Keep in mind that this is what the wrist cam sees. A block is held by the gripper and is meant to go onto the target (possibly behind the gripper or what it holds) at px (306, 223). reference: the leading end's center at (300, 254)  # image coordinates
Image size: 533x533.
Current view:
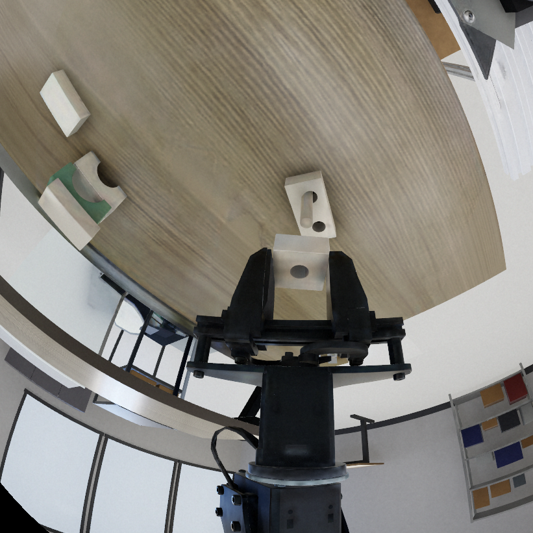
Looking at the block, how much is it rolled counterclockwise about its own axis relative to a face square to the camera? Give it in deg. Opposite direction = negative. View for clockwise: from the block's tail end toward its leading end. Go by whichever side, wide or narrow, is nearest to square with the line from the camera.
-3.2

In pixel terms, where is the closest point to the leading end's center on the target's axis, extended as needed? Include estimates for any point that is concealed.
(305, 255)

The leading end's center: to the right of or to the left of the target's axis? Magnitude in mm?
left, 3.2 mm

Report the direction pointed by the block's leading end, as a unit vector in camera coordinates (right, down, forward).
[0.00, -0.59, 0.81]

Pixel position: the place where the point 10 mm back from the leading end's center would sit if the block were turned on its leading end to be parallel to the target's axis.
(299, 266)

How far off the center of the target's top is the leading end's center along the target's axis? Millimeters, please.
32.3 mm

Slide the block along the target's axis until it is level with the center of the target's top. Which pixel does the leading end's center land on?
(301, 223)
